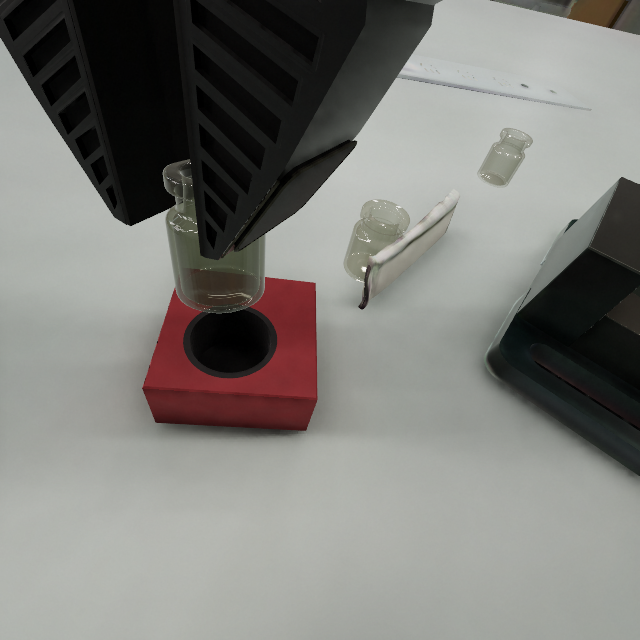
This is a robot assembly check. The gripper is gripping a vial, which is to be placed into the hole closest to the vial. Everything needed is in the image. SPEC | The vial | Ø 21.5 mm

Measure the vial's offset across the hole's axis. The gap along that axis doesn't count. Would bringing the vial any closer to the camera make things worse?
No
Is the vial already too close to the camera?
No
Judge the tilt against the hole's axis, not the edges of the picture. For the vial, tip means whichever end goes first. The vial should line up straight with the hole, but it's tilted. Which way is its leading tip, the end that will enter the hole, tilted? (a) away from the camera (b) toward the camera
b
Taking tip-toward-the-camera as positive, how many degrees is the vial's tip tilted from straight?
13 degrees
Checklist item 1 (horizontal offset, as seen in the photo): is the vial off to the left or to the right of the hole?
Left
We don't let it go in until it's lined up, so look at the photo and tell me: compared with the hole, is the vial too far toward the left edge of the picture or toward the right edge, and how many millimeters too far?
Toward the left edge, 2.3 mm
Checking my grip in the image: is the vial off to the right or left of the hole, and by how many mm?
Left, 2.3 mm
